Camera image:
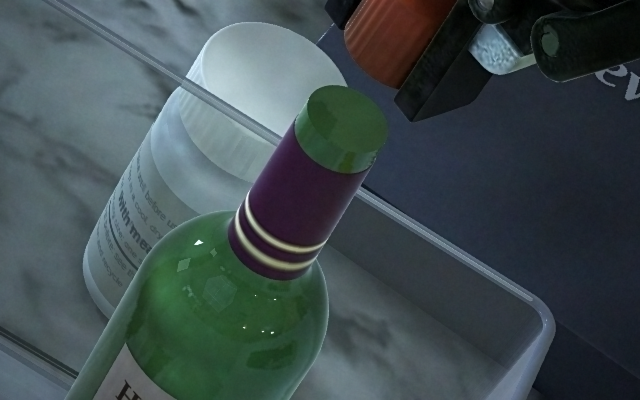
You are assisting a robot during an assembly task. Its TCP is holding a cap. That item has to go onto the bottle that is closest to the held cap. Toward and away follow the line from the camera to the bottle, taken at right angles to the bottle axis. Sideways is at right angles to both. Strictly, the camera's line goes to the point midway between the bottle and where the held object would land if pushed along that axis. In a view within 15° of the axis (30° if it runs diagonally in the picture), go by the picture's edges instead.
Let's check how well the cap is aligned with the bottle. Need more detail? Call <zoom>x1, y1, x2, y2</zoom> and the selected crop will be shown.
<zoom>240, 0, 460, 220</zoom>
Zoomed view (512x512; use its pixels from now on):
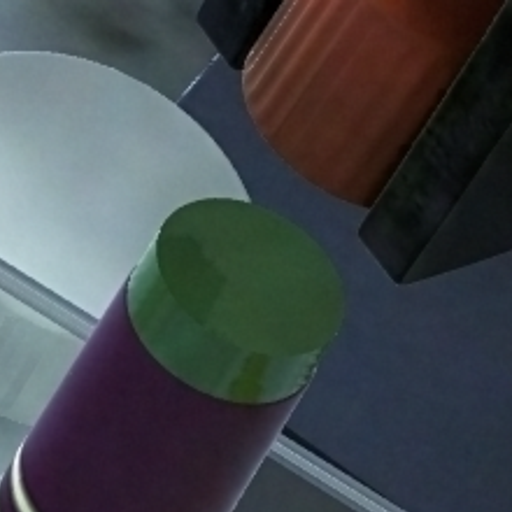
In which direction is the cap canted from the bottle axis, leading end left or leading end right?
Left
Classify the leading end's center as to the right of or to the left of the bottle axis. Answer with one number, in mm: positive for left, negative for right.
0
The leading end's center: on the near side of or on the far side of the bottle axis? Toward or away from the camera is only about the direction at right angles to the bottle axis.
Far side
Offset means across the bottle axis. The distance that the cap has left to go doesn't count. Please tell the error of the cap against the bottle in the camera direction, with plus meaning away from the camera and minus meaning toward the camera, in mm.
+2 mm
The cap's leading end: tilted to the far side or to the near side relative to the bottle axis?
Near side
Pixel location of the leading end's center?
x=351, y=121
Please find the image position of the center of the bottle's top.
x=251, y=276
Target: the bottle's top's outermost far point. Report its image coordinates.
x=287, y=217
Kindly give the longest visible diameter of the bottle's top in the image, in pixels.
206
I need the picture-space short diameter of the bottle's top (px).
137
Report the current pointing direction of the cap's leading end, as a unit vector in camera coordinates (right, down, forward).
[-0.43, 0.62, 0.66]
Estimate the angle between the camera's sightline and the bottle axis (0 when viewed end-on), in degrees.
48
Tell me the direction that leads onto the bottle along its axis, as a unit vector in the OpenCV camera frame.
[-0.39, 0.61, 0.69]
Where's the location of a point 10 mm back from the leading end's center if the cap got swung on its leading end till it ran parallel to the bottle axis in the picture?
x=393, y=53
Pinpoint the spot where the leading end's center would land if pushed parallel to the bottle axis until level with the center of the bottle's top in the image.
x=260, y=266
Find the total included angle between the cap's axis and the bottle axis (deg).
3
